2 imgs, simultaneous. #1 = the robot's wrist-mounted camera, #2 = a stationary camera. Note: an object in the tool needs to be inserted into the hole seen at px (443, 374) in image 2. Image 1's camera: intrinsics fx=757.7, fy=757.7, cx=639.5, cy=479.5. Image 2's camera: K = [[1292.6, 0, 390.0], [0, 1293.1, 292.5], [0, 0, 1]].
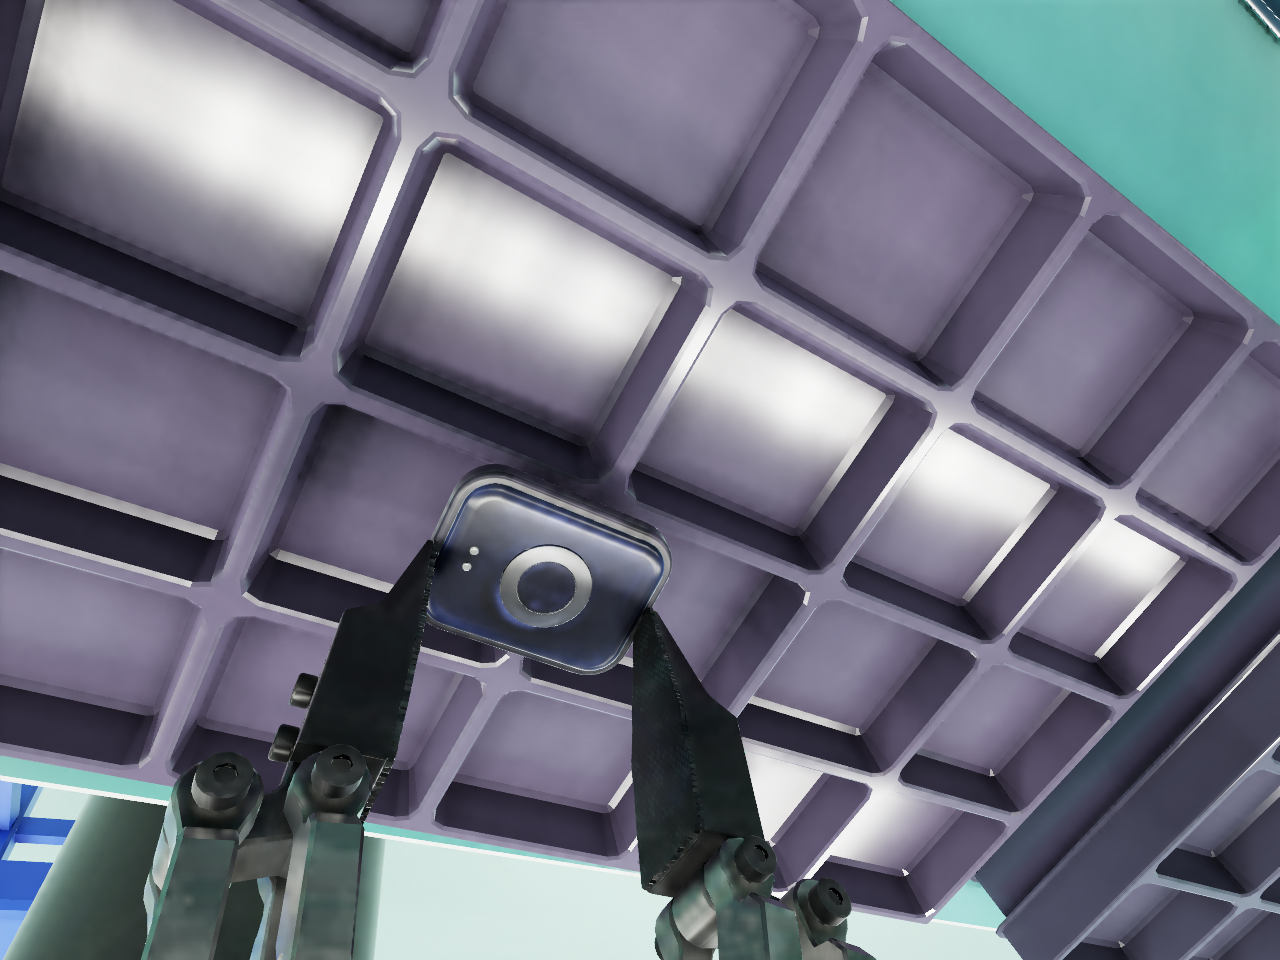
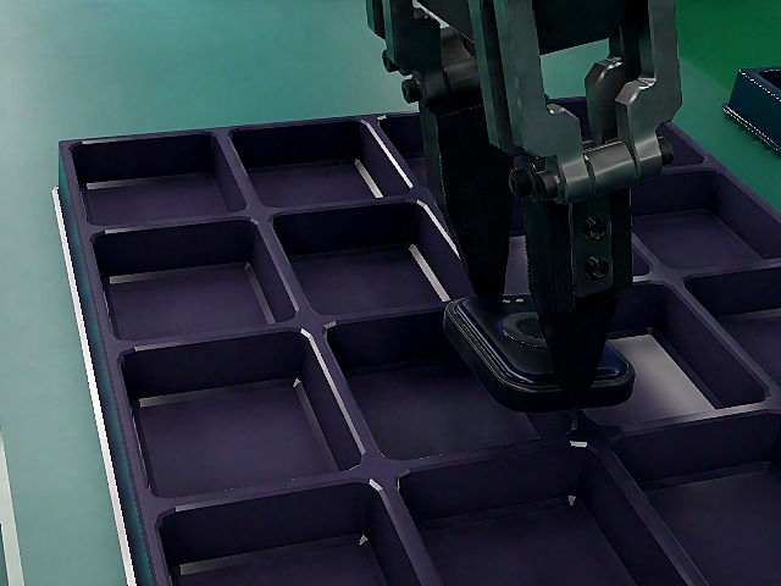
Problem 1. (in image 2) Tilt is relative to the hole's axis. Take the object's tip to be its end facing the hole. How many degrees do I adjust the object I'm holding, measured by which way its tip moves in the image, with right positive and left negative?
2°

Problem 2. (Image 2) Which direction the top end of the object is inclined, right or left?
It is inclined to the right.

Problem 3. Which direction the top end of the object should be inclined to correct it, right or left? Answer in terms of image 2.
It should be inclined to the left.

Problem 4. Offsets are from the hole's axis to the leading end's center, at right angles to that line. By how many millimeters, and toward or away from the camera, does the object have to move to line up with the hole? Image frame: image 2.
14.8 mm away from the camera.

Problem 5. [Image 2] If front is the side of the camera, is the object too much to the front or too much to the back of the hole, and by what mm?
Too much to the front, 14.8 mm.

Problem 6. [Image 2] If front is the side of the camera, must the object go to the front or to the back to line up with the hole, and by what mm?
To the back, 14.8 mm.

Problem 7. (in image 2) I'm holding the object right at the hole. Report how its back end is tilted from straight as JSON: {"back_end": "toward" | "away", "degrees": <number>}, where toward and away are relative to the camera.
{"back_end": "away", "degrees": 6}

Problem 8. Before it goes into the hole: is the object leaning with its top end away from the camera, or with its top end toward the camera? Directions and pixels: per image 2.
away

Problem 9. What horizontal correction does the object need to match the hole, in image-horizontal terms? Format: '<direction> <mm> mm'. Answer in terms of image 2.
left 24.4 mm

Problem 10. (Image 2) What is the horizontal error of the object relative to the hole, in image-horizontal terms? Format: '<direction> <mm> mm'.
right 24.4 mm
